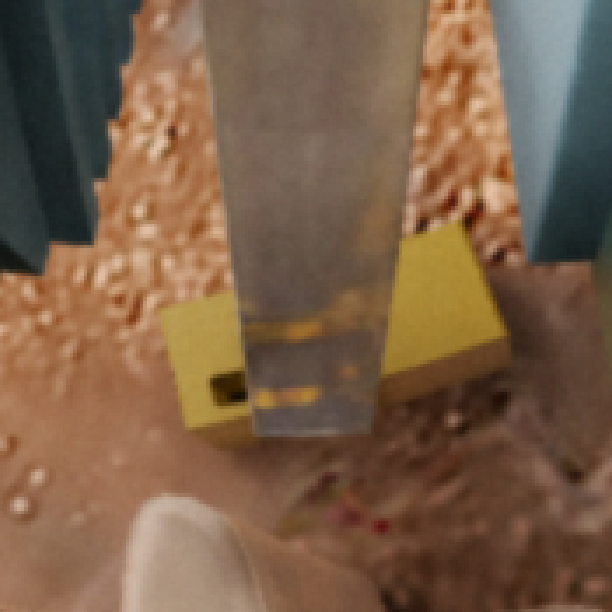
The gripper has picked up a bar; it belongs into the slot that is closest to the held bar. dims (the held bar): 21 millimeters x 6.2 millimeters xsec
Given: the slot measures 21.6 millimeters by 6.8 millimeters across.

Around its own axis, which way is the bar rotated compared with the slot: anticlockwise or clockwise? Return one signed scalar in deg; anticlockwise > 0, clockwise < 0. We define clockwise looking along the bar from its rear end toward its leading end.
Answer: -13
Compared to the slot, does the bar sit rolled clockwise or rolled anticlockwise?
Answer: clockwise
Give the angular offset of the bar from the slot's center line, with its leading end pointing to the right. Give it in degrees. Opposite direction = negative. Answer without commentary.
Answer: -9
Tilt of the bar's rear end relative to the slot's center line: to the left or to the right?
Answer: right
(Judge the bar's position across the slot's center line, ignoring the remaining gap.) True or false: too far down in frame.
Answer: True
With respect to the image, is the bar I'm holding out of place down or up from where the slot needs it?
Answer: down
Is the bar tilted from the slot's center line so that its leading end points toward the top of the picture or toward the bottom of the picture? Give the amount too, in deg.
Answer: down, 7°
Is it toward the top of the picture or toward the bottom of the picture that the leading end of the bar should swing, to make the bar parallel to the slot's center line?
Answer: up
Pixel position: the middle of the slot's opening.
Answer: (266, 379)
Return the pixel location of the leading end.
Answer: (312, 420)
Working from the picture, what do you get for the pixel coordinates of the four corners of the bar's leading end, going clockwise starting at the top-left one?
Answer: (253, 407), (370, 403), (372, 433), (253, 437)
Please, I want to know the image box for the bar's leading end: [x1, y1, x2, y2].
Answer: [253, 403, 372, 437]
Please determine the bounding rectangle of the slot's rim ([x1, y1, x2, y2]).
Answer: [207, 348, 325, 408]
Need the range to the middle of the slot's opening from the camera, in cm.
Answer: 24.3 cm
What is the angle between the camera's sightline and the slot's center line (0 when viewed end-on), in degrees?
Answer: 16°
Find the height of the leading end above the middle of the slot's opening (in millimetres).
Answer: 7.2 mm
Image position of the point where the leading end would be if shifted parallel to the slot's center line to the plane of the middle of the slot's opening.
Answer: (318, 426)
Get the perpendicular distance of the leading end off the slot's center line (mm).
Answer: 14.3 mm
